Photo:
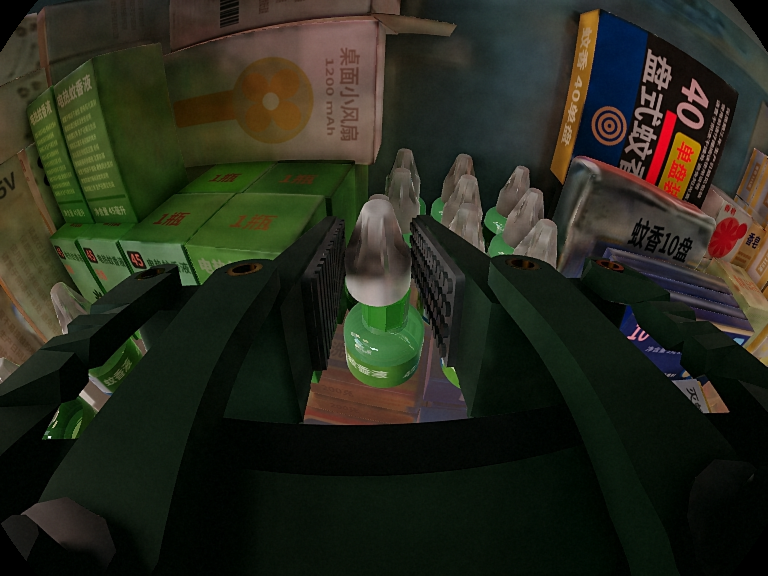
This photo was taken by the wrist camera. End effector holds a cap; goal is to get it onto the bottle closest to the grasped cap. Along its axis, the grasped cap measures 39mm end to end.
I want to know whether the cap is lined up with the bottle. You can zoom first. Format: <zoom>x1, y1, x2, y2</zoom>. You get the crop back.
<zoom>290, 130, 480, 320</zoom>
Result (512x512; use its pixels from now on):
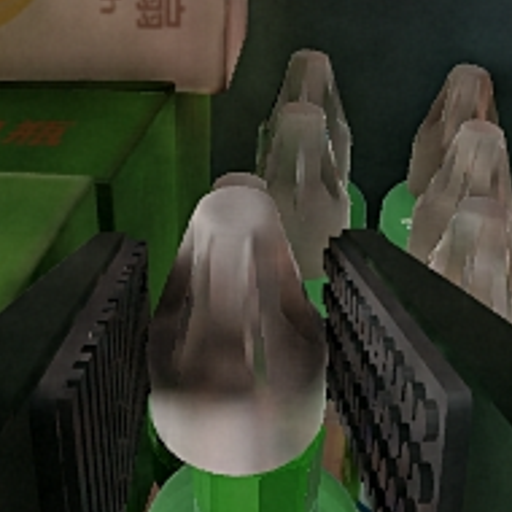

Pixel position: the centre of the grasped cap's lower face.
(237, 404)

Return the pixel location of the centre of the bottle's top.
(259, 428)

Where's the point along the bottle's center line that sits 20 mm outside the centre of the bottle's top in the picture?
(264, 328)

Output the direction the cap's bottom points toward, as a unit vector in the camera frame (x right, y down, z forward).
[-0.01, 0.60, 0.80]

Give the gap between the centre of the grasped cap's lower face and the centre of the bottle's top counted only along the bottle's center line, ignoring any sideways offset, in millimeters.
5

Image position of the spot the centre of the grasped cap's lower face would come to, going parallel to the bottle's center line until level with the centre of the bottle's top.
(237, 428)

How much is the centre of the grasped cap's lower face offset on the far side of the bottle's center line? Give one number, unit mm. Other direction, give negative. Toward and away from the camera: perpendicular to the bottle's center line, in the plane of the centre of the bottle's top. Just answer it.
0

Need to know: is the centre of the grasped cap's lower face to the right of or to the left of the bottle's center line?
left

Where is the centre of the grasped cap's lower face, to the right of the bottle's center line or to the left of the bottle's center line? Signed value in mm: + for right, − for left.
-4

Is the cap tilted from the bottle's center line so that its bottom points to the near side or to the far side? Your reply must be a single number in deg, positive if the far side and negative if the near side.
10

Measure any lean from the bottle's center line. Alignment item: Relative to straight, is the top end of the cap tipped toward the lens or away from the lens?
The top end is tipped 10° toward the lens.

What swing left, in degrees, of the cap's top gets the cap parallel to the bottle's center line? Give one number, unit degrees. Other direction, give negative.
-1
